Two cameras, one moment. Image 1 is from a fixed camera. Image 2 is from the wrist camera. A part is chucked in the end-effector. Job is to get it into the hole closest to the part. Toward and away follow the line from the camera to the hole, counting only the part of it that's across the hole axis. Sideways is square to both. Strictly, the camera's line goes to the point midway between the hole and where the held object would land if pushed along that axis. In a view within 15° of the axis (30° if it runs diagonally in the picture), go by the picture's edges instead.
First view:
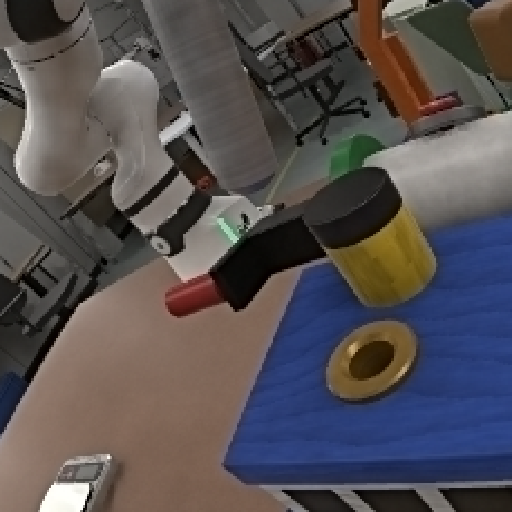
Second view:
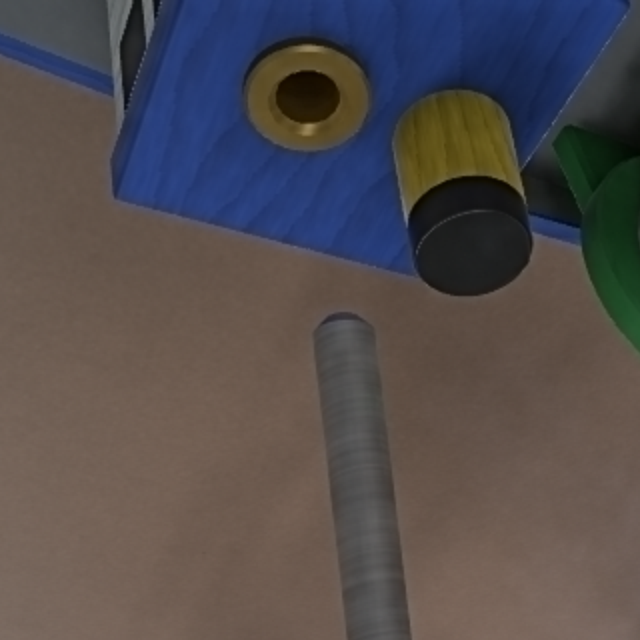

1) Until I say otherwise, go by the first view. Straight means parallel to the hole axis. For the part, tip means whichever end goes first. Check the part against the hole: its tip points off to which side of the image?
Left
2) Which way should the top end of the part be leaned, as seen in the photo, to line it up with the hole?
Left
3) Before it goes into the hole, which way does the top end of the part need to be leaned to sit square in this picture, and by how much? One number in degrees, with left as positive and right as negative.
15°
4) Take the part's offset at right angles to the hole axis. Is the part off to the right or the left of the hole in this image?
The right
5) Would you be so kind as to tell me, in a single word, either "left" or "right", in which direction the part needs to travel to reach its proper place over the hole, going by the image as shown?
left
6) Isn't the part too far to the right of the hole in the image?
Yes
